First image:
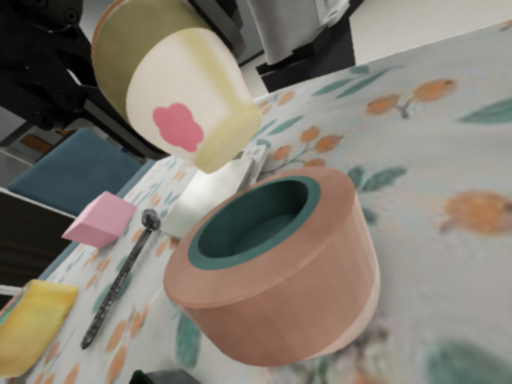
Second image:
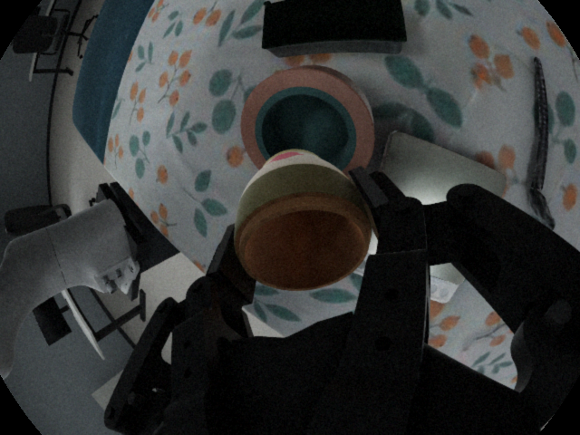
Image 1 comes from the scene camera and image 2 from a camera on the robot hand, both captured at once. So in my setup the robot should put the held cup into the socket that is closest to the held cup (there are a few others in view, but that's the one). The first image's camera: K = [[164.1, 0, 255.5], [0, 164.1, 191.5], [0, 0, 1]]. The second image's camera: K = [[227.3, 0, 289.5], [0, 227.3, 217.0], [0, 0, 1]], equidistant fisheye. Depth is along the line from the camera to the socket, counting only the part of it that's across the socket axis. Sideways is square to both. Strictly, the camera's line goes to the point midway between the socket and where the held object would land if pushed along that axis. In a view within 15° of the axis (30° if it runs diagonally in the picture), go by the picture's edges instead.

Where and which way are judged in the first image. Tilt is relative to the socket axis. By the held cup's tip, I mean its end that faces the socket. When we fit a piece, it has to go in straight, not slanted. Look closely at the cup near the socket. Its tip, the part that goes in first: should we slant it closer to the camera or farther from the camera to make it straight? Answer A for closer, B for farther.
B
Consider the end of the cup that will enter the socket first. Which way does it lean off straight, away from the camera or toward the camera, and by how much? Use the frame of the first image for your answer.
Toward the camera, 14°
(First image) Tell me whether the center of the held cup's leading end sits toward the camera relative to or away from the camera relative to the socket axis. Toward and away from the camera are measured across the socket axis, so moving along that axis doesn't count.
away
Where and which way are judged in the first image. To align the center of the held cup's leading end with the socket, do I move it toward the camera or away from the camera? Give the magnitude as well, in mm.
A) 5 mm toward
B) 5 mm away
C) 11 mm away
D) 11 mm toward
D
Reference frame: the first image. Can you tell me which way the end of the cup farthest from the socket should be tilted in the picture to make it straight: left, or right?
Right
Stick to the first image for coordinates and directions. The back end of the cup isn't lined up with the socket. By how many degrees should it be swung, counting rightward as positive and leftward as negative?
+15°
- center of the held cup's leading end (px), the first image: (235,147)
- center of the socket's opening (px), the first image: (250,210)
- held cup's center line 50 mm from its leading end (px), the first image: (162,71)
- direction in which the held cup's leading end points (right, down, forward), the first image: [0.70, 0.71, 0.07]
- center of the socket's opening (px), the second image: (303,138)
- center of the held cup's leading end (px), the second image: (294,180)
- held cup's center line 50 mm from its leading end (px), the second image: (304,246)
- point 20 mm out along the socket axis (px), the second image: (295,150)
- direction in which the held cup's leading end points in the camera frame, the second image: [-0.07, -0.65, 0.75]
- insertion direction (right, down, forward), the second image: [0.28, -0.65, 0.70]
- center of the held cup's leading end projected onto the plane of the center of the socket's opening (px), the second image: (306,157)
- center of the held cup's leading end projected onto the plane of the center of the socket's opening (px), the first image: (261,195)
